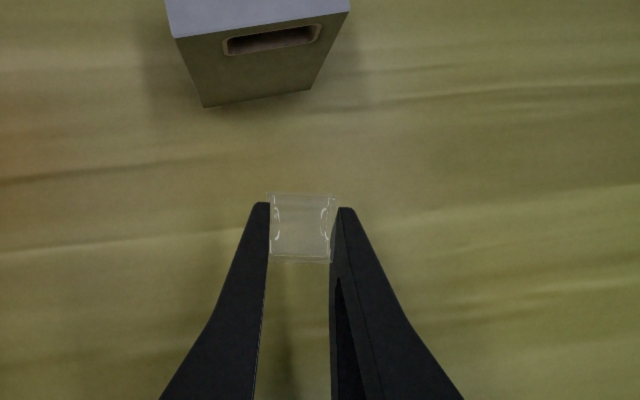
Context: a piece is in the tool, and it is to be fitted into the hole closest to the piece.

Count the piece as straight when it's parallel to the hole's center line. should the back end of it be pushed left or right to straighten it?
right
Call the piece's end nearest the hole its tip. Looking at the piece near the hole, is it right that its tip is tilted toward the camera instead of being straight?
Yes
